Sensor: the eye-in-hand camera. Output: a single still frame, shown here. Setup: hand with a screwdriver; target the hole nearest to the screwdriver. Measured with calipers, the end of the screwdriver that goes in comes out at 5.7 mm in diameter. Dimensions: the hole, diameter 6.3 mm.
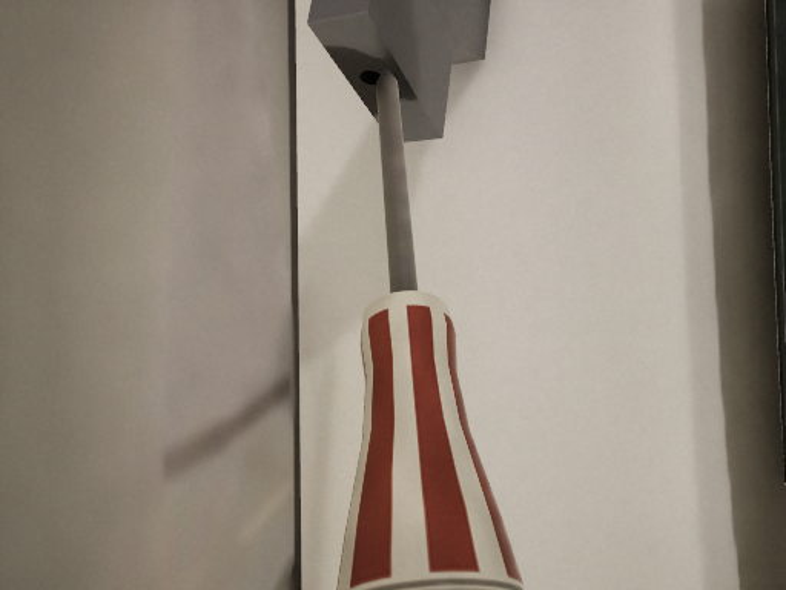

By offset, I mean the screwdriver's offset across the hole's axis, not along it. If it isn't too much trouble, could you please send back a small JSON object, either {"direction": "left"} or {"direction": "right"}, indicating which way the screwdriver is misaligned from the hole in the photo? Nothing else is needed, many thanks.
{"direction": "right"}
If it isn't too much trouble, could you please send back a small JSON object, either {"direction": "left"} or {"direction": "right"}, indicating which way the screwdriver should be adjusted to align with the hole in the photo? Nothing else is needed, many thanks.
{"direction": "left"}
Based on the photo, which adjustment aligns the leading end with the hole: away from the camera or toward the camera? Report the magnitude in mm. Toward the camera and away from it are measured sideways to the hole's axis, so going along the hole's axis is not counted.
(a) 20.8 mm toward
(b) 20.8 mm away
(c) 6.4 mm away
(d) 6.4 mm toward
c
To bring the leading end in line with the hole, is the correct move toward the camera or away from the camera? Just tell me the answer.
away
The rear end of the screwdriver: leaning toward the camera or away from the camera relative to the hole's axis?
toward
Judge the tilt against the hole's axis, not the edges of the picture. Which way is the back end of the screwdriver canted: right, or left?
It's canted right.
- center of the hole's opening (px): (371, 77)
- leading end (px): (385, 67)
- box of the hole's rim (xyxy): [359, 70, 382, 84]
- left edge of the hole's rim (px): (359, 75)
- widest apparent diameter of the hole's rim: 23 px
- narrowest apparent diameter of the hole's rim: 14 px
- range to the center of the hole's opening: 19.8 cm
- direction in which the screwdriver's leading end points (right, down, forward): [-0.05, -0.81, 0.59]
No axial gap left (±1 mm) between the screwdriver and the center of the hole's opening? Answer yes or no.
yes
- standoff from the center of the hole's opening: 0.7 mm
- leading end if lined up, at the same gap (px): (370, 79)
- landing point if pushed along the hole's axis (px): (385, 65)
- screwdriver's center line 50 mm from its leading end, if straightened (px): (358, 242)
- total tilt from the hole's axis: 20 degrees
